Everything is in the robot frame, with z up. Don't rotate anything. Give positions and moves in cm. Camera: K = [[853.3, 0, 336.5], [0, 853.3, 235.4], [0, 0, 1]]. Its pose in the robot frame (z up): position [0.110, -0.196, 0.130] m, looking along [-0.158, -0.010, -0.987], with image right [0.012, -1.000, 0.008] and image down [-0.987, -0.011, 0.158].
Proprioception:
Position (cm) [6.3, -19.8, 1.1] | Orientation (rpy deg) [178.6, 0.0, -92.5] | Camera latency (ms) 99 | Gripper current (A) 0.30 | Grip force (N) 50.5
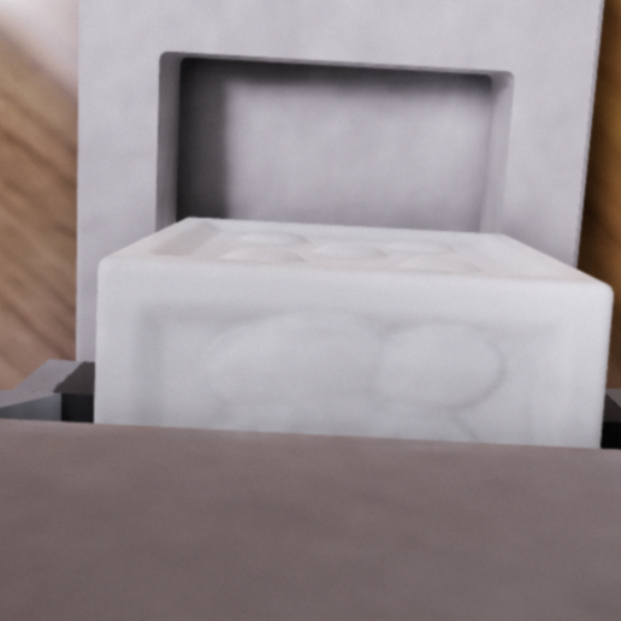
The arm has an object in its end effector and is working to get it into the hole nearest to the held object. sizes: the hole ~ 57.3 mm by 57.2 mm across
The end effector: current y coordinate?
-19.8
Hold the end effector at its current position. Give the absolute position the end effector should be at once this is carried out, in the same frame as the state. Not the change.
[6.3, -19.8, 1.1]
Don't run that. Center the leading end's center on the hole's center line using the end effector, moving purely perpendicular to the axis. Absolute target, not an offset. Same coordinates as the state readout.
[8.8, -19.6, 1.1]
